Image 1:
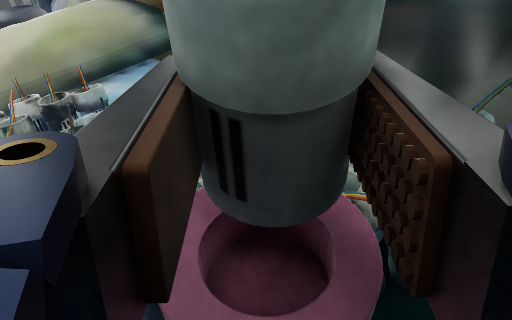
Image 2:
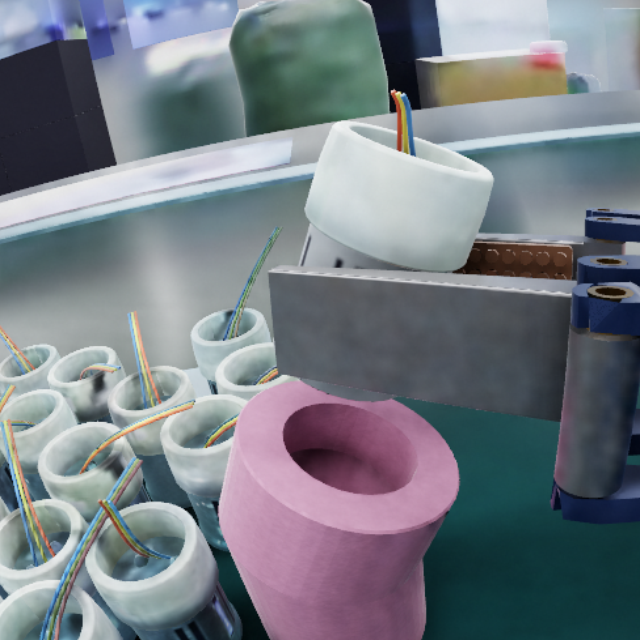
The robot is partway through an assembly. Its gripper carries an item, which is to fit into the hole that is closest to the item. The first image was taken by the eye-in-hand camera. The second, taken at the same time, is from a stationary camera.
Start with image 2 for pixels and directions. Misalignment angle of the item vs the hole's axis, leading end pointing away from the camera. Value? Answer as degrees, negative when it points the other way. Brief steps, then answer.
If it were straight, the item would be seen about 61° from end-on
It's seen about 60° from end-on
Its back end leans 61 - 60 = 1° nearer to the camera, so its leading end points further from the camera
Answer: 1

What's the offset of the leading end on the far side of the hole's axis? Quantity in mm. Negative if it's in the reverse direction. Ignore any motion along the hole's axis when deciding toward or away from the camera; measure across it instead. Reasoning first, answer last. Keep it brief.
Image 2: leading end at (342, 359), hole at (351, 445)
Image 1: leading end at (273, 169), hole at (266, 251)
Let g be the gap along the axis, d the offset away from image 2's camera, and s the offset to the right in image 2
s ≈ -8.8 mm
In image 2 it looks 18.4 mm out along the axis: 0.8 g + 0.6 d + 0.02 s = 18.4
In image 1 it looks 2.2 mm across the axis (right is positive): 0.96 d + 0.27 s = 2.2
Solving: g = 19.6 mm, d = 4.8 mm
Answer: 4.8

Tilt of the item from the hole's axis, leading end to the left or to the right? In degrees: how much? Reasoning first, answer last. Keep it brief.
Leading end at (342, 359)
50 mm back along its center line: (411, 157)
If it were straight, that would be at (405, 154)
The difference has a component of 6.9 px to the right
At about 4.87 px/mm, that's 6.9 / 4.87 = 1.4 mm
Its back end leans asin(1.4 / 50) = 2° that way, so its leading end points to the left
Answer: 2° left
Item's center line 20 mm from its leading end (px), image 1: (273, 103)
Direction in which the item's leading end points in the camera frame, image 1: [0.03, 0.68, 0.73]
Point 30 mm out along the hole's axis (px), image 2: (388, 342)
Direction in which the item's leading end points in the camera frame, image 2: [-0.27, 0.87, 0.42]
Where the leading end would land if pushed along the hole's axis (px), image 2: (321, 423)
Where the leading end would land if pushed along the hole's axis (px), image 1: (273, 219)

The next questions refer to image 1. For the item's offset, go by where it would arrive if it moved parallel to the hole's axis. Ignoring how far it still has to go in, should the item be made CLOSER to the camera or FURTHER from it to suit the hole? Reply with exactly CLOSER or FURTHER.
CLOSER

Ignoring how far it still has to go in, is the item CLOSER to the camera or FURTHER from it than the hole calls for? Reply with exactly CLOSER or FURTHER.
FURTHER
